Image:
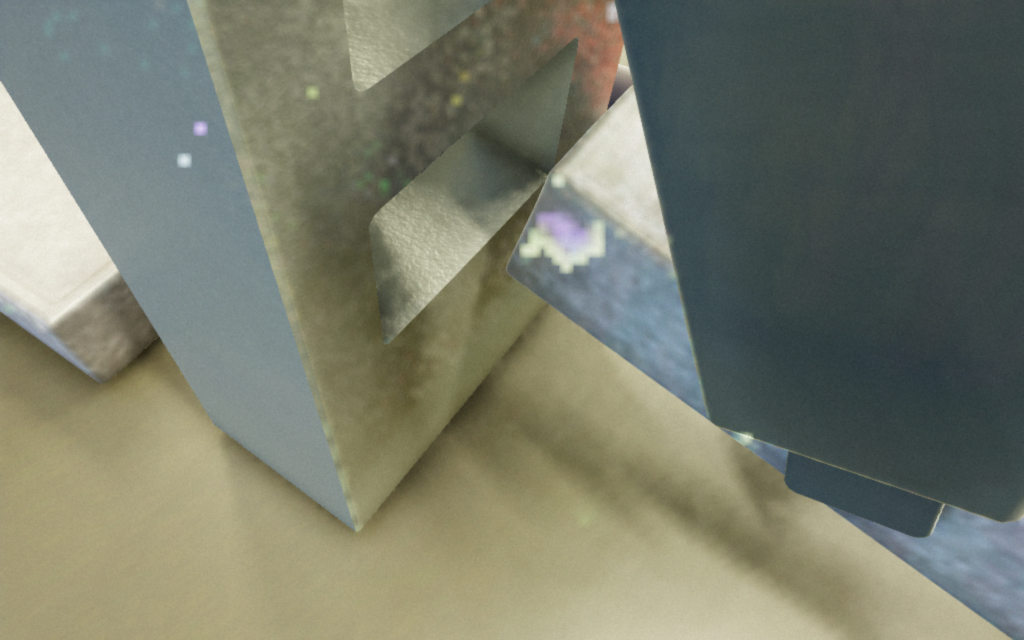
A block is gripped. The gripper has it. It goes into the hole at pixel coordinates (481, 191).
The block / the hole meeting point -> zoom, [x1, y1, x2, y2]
[190, 0, 750, 560]
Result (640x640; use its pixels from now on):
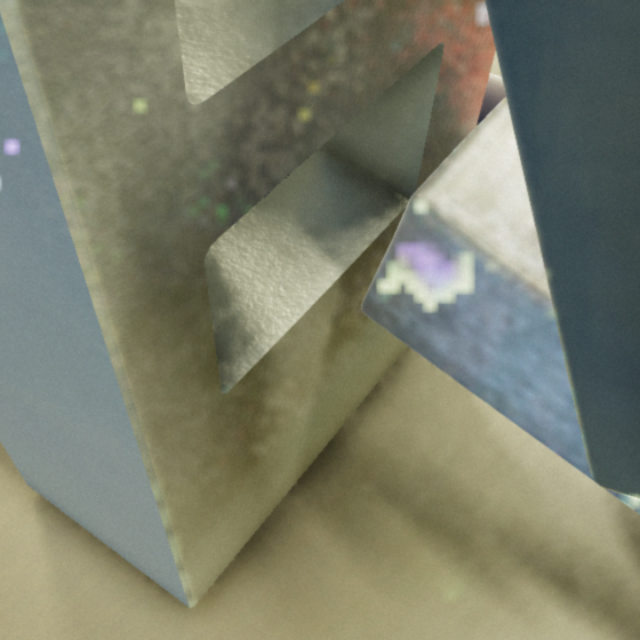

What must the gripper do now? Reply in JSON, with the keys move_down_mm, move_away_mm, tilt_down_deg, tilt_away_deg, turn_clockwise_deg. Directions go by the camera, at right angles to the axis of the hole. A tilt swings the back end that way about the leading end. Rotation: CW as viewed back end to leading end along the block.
{"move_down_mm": 14.6, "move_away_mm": -25.9, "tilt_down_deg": -6, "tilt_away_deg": -7, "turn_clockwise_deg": -2}
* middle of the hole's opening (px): (333, 218)
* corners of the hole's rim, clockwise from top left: (203, 250), (446, 35), (414, 198), (221, 401)
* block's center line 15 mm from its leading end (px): (528, 224)
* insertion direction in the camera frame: [-0.83, -0.51, 0.25]
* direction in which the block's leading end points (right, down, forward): [-0.80, -0.59, 0.11]
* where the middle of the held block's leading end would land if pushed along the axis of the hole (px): (427, 159)
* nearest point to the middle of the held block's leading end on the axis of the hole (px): (365, 236)
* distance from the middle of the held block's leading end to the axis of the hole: 30 mm
